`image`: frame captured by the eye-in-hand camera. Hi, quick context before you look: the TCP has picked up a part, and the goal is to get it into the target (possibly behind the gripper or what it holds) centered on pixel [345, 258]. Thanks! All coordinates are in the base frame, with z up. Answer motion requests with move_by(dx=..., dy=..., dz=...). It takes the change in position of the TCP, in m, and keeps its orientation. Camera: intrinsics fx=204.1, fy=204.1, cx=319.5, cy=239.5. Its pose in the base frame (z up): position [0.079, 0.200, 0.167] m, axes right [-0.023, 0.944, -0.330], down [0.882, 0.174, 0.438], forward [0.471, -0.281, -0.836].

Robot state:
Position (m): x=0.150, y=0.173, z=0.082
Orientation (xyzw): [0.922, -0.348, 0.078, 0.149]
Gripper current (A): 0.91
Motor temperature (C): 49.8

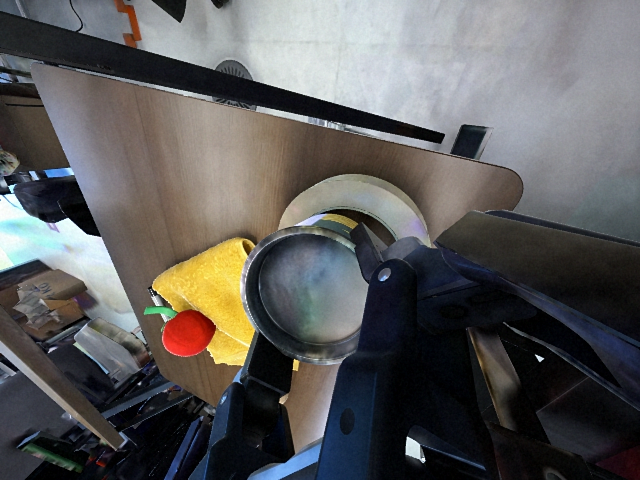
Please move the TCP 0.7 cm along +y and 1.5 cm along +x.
move_by(dx=0.015, dy=0.007, dz=0.000)
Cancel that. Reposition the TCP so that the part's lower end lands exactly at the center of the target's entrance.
move_by(dx=0.004, dy=0.009, dz=-0.011)
